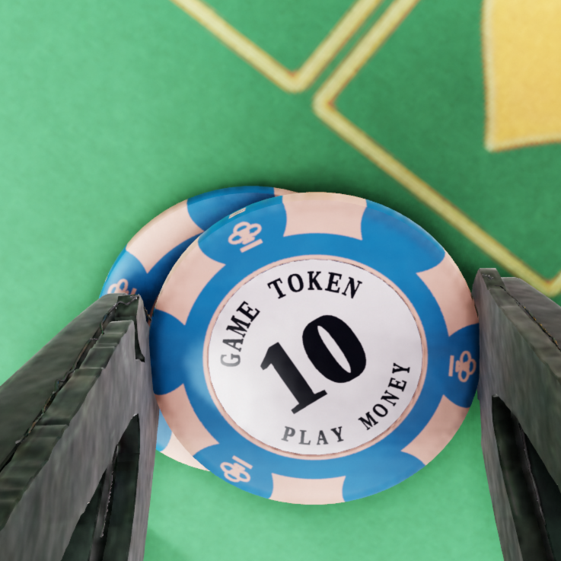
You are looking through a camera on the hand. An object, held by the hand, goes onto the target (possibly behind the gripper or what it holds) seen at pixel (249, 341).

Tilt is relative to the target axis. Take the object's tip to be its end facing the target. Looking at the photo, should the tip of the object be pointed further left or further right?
It should be pointed further left.
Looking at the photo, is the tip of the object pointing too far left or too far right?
It's pointing too far right.
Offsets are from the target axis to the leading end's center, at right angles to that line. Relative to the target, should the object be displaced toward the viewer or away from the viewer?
Away from the viewer
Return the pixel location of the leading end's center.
(314, 345)
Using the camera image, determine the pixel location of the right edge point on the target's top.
(403, 324)
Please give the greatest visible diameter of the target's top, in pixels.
311
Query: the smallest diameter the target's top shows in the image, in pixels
281
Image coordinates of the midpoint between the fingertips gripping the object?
(314, 327)
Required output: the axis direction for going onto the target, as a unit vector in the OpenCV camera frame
[-0.07, -0.20, 0.98]
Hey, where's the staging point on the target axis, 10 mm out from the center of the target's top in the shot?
(250, 386)
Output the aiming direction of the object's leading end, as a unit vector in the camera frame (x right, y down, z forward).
[-0.01, -0.19, 0.98]
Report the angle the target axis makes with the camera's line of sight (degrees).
30
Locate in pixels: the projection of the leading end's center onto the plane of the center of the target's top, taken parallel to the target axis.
(311, 323)
